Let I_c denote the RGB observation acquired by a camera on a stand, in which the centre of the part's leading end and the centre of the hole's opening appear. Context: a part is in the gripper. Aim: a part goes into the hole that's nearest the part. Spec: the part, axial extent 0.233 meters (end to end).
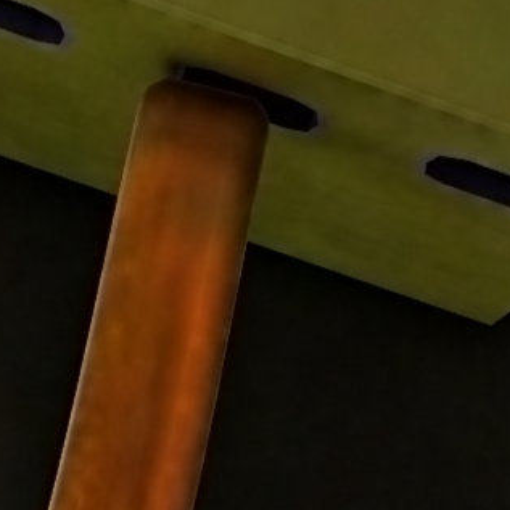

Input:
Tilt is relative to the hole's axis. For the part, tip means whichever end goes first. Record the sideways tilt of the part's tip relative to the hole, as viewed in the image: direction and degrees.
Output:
Left, 6°
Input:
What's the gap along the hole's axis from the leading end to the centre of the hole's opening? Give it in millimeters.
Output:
1 mm
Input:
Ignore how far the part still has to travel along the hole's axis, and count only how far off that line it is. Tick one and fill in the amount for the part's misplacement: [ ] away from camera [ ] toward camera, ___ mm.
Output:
Toward camera, 2 mm
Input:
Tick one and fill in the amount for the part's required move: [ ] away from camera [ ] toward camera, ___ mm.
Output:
Away from camera, 2 mm
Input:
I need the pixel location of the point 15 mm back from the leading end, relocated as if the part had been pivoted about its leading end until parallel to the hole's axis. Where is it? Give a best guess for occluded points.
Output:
(139, 287)
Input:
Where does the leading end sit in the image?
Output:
(209, 93)
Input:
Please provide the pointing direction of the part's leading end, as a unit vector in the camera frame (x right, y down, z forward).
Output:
[0.19, -0.95, 0.26]
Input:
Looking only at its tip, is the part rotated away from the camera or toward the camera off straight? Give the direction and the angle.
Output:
Away from the camera, 3°
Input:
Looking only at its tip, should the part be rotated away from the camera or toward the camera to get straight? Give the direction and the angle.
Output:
Toward the camera, 3°
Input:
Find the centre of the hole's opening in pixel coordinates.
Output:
(246, 99)
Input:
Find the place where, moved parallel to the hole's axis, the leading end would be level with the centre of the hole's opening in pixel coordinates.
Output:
(213, 81)
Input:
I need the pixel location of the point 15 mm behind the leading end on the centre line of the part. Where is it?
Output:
(163, 292)
